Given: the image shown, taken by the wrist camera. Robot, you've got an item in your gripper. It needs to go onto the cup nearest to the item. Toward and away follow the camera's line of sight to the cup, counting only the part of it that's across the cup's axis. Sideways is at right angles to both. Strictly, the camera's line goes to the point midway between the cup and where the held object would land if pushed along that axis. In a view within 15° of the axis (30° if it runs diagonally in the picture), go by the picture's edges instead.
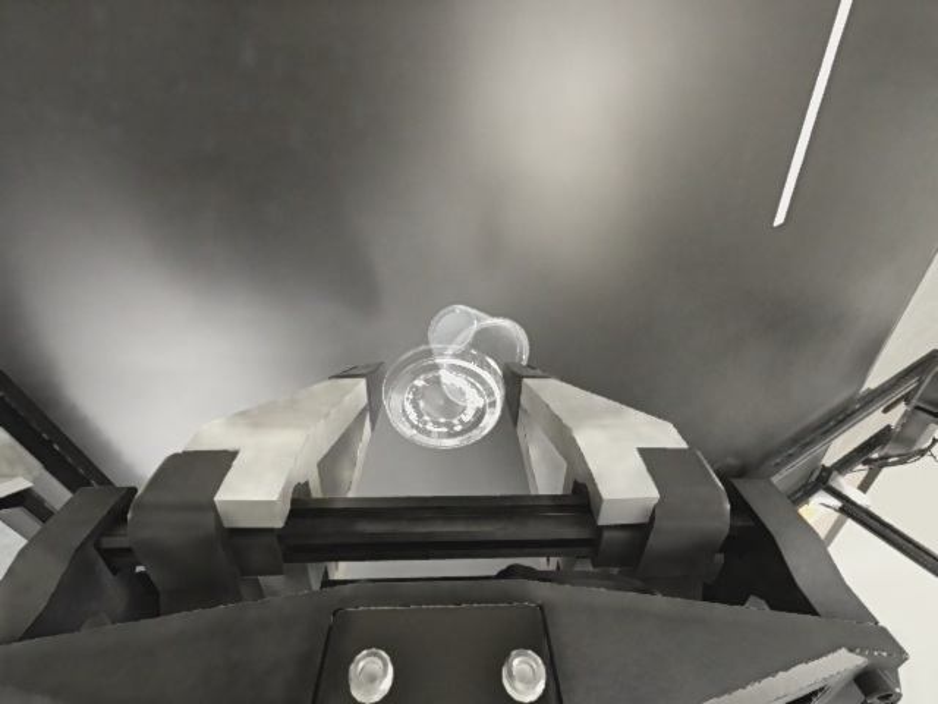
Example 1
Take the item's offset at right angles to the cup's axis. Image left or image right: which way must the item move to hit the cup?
Image right
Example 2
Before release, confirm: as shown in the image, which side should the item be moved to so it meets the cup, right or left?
Right
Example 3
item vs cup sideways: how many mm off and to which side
21.3 mm, left
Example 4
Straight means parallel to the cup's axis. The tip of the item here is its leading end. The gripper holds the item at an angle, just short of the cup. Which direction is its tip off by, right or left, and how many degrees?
Right, 21 degrees
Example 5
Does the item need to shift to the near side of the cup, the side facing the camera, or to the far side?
far
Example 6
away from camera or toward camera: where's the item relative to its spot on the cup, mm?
toward camera, 14.6 mm
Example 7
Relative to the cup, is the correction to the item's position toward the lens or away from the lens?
Away from the lens
